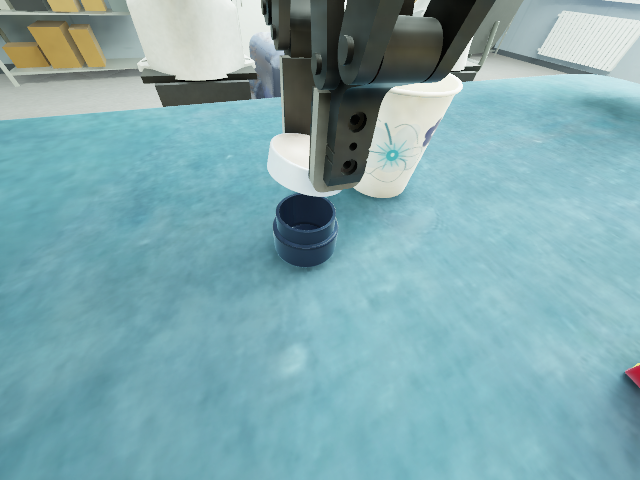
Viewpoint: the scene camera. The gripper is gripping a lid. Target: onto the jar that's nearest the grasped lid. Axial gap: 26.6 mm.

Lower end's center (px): [306, 173]
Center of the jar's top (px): [306, 210]
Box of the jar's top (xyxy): [275, 192, 336, 232]
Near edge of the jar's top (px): [305, 232]
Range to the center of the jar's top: 14.5 cm
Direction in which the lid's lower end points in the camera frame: [-0.27, 0.71, 0.65]
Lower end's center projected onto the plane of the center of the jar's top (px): [305, 212]

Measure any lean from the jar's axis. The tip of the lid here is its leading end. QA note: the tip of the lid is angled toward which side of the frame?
Left

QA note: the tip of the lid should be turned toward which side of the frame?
Right

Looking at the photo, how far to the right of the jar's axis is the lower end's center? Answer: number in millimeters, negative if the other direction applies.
0

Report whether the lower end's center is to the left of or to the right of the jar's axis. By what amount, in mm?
0 mm

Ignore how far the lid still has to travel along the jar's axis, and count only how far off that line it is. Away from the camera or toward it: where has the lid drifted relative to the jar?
Toward it

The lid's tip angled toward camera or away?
toward

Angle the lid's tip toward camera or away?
away
